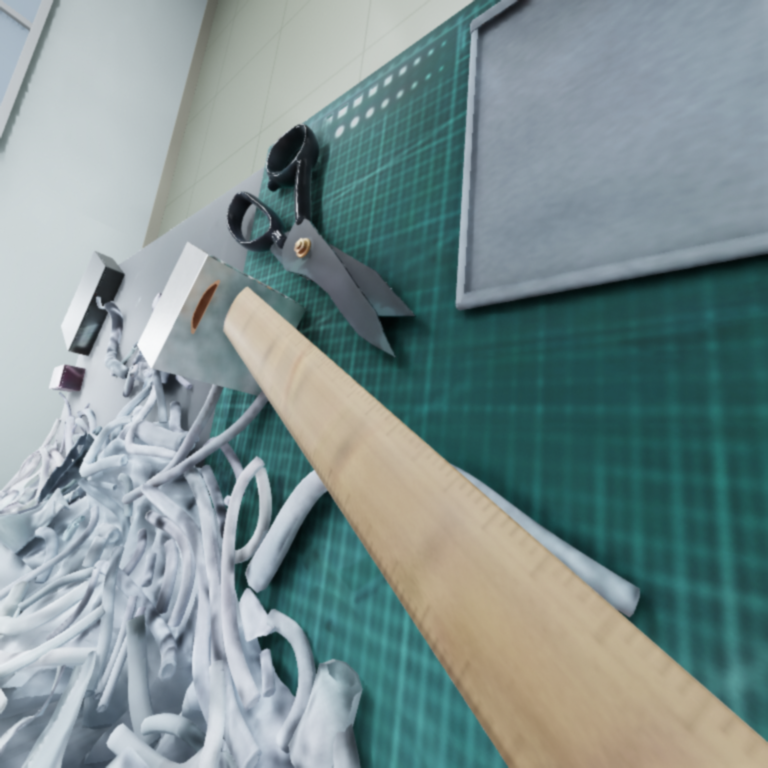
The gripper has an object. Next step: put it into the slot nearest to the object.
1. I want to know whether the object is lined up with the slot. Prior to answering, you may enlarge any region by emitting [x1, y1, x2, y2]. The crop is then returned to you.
[140, 190, 340, 390]
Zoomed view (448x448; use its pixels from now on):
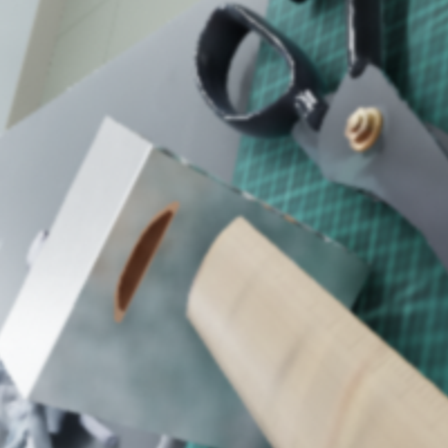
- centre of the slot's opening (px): (139,259)
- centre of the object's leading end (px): (209,265)
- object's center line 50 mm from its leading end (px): (269,336)
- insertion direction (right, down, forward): [-0.65, -0.44, 0.63]
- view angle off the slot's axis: 24°
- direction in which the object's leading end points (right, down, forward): [-0.53, -0.42, 0.74]
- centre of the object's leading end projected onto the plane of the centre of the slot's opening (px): (181,242)

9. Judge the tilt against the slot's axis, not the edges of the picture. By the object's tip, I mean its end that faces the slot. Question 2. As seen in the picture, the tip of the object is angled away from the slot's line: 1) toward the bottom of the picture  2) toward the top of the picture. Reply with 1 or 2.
1

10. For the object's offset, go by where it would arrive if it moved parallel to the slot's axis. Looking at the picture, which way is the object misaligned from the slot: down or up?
Up

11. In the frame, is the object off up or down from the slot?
up
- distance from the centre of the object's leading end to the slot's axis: 10.5 mm
